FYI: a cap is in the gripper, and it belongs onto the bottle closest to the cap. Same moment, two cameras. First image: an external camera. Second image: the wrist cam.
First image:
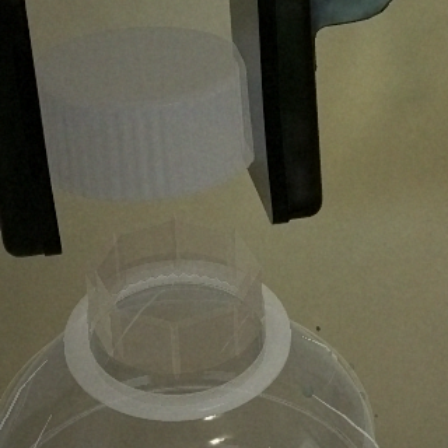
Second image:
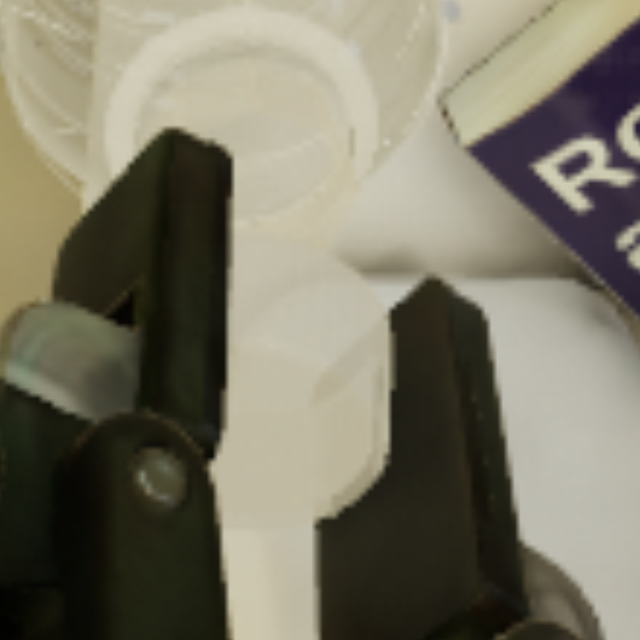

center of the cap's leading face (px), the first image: [148, 155]
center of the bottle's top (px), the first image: [174, 269]
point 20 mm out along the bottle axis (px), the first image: [167, 157]
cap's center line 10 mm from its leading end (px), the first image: [141, 86]
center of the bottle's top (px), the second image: [252, 194]
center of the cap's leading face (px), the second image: [248, 332]
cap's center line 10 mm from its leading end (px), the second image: [241, 414]
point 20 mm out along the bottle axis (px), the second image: [271, 309]
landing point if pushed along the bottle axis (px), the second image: [235, 239]
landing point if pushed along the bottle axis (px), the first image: [154, 244]
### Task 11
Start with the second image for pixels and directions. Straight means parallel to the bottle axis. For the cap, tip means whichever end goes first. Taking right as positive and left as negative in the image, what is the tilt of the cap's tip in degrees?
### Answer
10°
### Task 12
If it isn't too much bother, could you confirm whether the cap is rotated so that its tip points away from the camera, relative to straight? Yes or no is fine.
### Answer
No
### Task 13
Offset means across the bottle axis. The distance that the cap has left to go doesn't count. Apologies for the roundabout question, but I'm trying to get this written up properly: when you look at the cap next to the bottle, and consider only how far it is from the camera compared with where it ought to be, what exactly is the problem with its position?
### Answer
It's too far from the camera
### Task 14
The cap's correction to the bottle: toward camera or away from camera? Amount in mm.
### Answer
Toward camera, 5 mm.
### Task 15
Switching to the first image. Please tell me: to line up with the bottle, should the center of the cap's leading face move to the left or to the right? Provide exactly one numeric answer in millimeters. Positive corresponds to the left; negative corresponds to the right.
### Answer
-2
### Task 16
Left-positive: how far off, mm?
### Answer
2 mm
